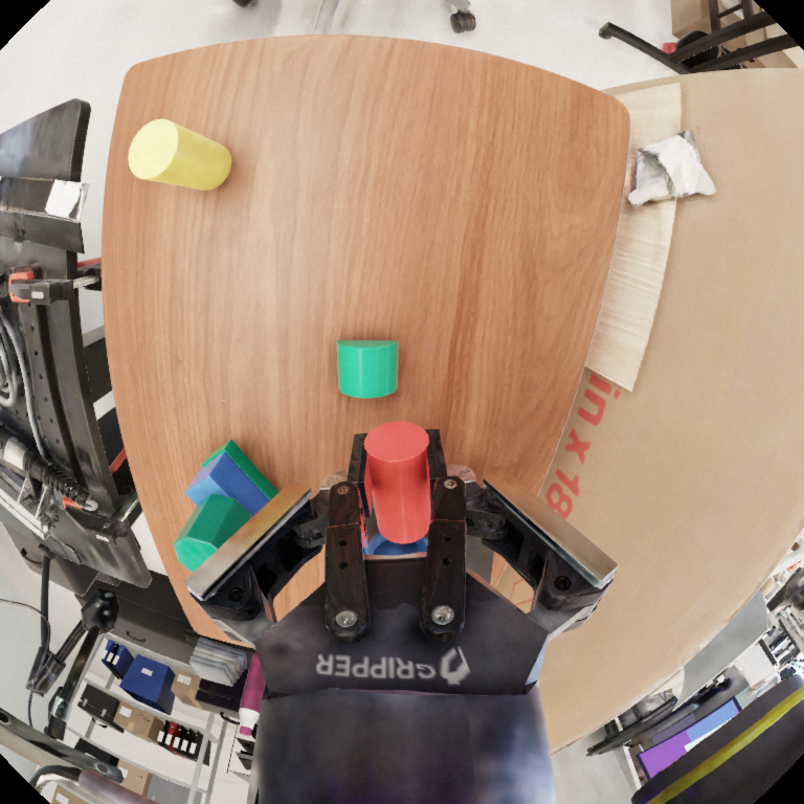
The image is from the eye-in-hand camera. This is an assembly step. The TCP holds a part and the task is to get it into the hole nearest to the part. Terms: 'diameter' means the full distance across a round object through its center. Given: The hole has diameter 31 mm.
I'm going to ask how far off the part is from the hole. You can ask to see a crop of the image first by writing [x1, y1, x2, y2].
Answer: [290, 400, 540, 650]
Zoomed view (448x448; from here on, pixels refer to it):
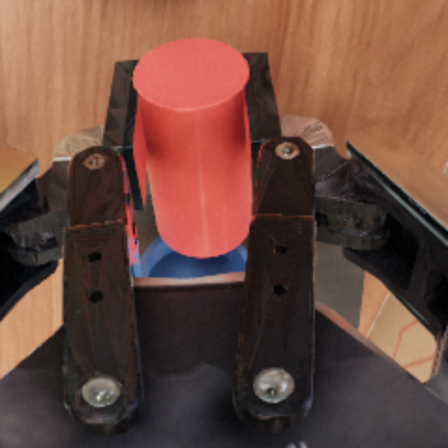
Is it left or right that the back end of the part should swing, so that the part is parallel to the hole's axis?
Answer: Right
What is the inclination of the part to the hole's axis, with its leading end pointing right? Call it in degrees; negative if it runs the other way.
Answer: 6
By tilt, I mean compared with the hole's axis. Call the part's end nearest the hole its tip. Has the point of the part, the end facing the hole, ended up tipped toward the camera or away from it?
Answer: Toward the camera
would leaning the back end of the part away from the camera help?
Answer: no
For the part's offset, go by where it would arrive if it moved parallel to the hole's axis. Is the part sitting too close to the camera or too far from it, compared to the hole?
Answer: Too far
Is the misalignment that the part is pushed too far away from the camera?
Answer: Yes
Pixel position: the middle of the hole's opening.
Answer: (196, 273)
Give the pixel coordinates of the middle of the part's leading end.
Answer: (204, 220)
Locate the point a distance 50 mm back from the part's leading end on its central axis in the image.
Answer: (193, 102)
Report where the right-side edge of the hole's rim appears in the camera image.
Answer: (247, 277)
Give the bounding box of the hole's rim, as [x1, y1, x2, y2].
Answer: [145, 231, 247, 319]
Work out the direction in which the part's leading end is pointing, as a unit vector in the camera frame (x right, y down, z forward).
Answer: [0.06, 0.84, 0.54]
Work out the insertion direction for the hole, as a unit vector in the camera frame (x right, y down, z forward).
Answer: [-0.04, 0.78, 0.63]
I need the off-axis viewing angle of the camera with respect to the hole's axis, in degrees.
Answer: 28 degrees
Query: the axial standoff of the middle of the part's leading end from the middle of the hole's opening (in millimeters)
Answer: 2 mm
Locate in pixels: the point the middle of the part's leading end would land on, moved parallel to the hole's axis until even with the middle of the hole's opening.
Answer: (204, 224)
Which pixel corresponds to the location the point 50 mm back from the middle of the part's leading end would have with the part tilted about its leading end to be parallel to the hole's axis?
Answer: (213, 117)
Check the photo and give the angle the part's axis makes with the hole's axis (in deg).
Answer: 9 degrees
